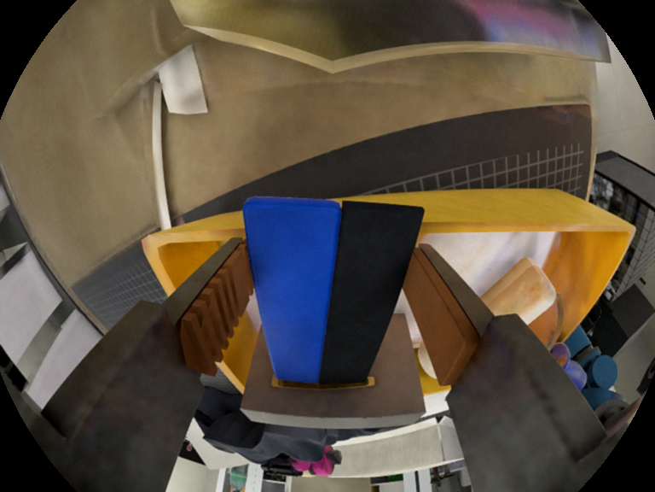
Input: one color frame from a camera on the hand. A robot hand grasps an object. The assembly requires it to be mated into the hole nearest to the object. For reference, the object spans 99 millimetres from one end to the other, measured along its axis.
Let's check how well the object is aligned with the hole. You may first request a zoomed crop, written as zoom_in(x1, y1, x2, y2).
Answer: zoom_in(200, 120, 480, 400)
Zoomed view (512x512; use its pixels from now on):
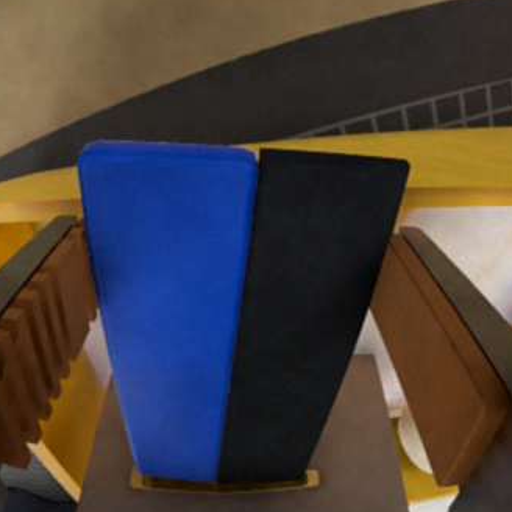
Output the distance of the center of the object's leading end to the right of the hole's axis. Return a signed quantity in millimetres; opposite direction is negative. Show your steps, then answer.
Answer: Leading end at [221, 476], hole at [224, 481]
Gap along the axis ≈ 4.4 mm
Pushed straight in, it lands at [221, 482]
Its miss has a component of 2.9 px to the left
Scale that way ≈ 3.38 px/mm
Offset = 2.9 / 3.38 = 0.9 mm
Answer: -0.9
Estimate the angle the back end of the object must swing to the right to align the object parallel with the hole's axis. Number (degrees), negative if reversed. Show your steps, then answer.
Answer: Leading end at [221, 476]
50 mm back along its center line: [234, 377]
If it were straight, that would be at [216, 374]
The difference has a component of 17.5 px to the right
At about 4.97 px/mm, that's 17.5 / 4.97 = 3.5 mm
Its back end leans asin(3.5 / 50) = 4° that way, so its leading end points to the left
Answer: -4
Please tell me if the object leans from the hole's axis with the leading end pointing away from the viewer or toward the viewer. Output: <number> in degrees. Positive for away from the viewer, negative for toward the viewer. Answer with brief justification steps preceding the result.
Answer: If it were straight, the object would be seen about 24° from end-on
It's seen about 24° from end-on
Its back end leans 24 - 24 = 0°
Answer: 0
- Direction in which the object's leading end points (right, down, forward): [-0.07, 0.82, 0.57]
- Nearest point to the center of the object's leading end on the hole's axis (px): [224, 476]
